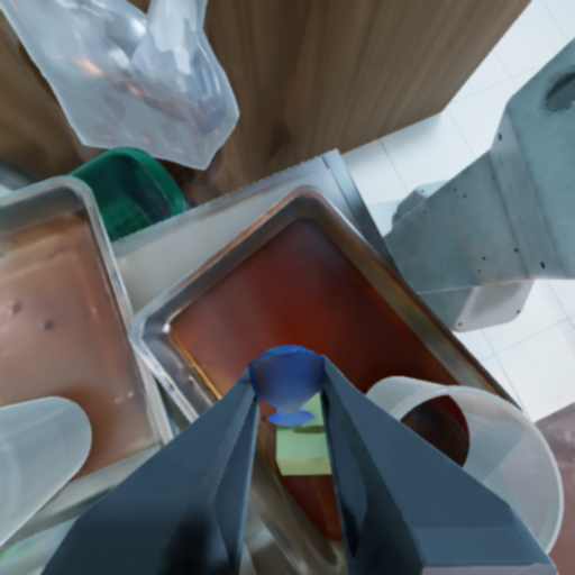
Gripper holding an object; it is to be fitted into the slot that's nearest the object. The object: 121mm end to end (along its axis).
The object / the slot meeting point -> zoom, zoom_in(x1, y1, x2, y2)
zoom_in(200, 280, 400, 480)
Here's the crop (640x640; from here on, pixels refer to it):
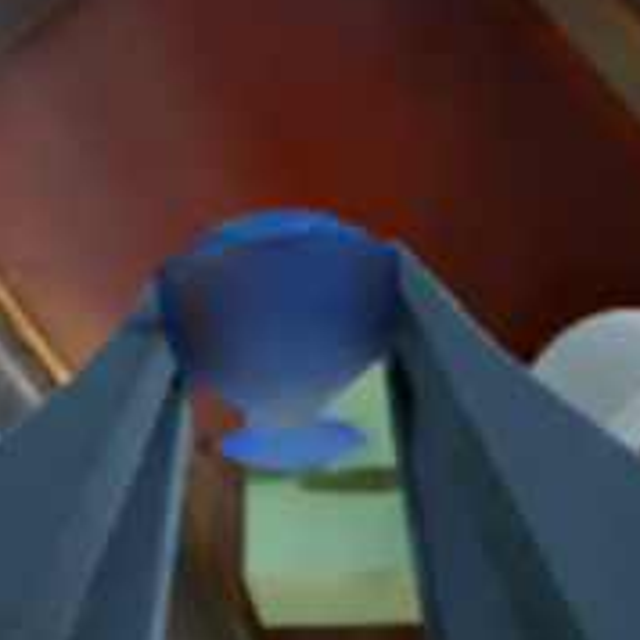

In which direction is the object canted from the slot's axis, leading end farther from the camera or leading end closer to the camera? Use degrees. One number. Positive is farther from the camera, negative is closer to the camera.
9

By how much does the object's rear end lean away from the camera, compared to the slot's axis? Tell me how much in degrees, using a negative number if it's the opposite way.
-9

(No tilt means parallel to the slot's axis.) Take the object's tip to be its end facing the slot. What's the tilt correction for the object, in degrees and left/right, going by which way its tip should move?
2° right

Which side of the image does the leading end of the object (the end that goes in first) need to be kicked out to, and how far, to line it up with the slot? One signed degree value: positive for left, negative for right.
-2°

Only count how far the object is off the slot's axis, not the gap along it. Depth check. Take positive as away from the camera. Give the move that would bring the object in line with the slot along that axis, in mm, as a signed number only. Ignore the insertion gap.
-2.5

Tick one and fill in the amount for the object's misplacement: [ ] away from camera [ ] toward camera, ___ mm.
Away from camera, 2.5 mm
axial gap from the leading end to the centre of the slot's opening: 5.2 mm
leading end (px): (296, 462)
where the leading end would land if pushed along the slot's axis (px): (297, 470)
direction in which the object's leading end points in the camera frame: [0.03, 0.66, 0.75]
